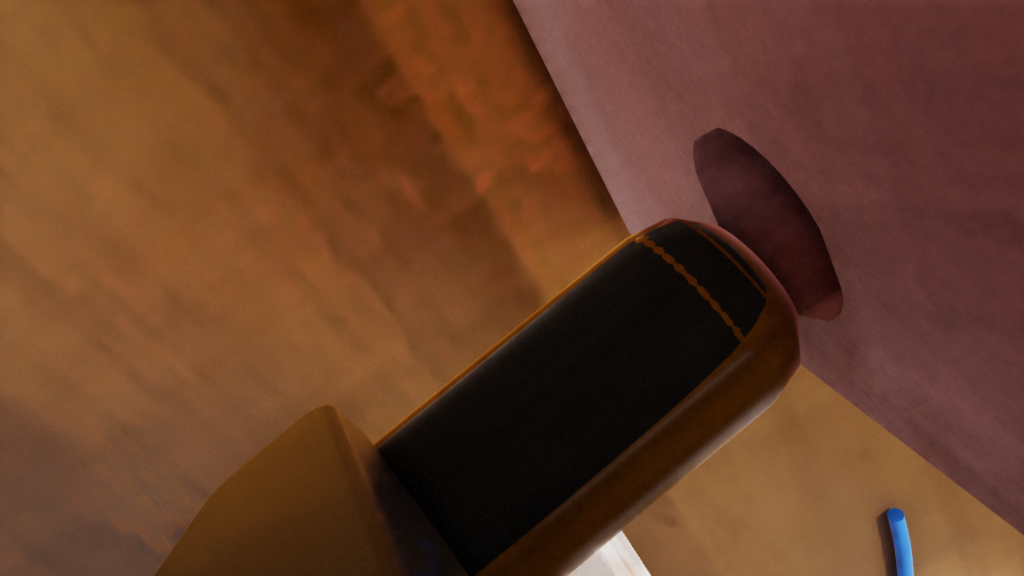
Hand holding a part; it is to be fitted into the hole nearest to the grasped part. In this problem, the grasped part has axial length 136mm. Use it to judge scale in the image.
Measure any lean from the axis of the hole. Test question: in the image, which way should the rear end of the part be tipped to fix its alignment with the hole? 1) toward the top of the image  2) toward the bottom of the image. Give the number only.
1
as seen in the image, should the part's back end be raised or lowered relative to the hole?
it should be raised.
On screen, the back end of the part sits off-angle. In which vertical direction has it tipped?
Down
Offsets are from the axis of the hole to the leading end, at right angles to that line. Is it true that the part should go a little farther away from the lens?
Yes
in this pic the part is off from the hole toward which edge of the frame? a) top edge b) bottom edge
b
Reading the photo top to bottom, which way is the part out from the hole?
Toward the bottom
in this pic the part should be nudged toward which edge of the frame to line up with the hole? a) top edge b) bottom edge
a
